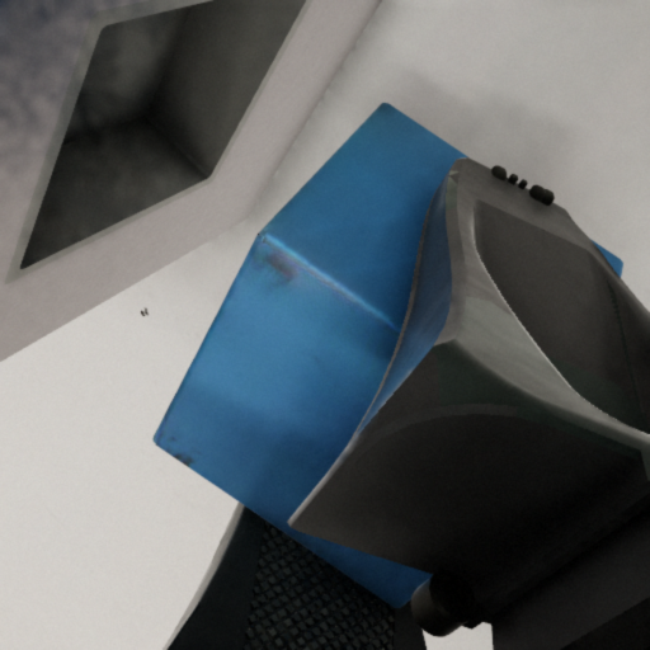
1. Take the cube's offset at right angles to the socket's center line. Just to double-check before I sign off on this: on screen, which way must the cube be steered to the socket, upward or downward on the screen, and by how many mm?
Upward, 5.8 mm
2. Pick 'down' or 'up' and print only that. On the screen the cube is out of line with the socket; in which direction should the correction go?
up
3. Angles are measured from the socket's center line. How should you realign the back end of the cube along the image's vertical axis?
Tilt it down
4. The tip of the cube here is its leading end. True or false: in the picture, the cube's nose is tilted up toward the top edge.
False
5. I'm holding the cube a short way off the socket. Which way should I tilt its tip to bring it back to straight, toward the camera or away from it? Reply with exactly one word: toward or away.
away
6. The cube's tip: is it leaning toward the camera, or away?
toward
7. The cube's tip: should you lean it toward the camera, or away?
away
